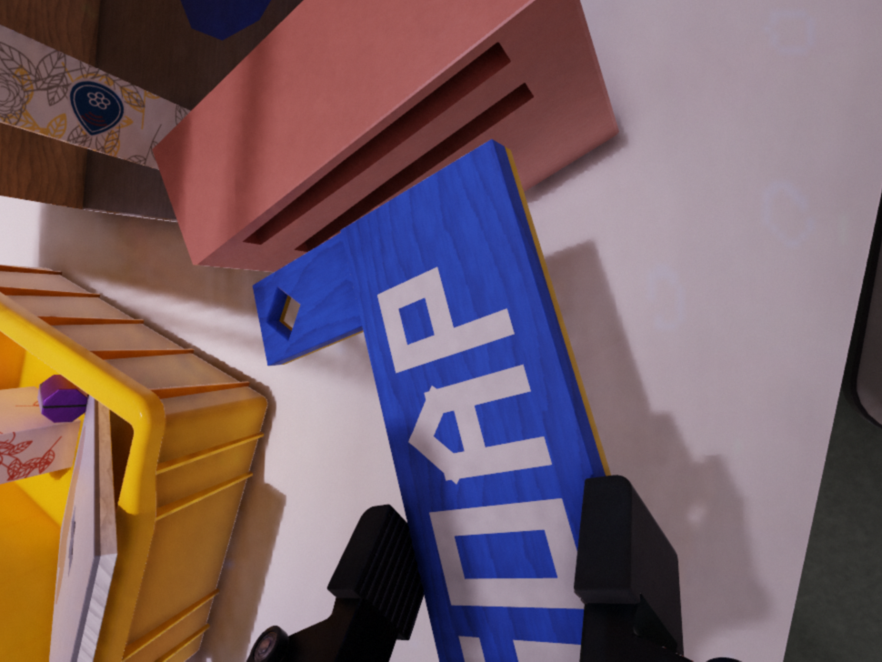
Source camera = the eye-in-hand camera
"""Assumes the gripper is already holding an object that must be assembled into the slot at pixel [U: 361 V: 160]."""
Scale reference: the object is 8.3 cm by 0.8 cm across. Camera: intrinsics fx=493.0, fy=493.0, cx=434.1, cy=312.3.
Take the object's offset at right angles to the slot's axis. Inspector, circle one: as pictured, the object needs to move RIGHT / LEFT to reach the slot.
Right

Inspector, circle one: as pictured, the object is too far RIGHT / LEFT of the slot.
Left

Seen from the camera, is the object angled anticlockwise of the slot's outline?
Yes

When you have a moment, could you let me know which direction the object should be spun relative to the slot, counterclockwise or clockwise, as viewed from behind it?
Clockwise

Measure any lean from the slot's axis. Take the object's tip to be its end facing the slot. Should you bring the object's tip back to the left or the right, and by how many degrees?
The left, 9.5°

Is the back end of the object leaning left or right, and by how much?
Left, 9.5°

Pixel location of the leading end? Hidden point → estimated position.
(358, 228)

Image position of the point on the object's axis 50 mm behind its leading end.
(406, 431)

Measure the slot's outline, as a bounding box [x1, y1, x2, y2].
[242, 42, 509, 243]

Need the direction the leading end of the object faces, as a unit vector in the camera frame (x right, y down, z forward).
[-0.25, -0.95, 0.18]

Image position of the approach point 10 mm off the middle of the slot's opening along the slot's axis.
(376, 193)

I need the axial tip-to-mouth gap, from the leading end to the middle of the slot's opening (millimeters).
16.9 mm

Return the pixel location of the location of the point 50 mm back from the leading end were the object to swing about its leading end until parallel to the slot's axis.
(441, 419)

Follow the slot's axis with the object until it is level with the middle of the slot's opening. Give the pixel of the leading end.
(333, 170)
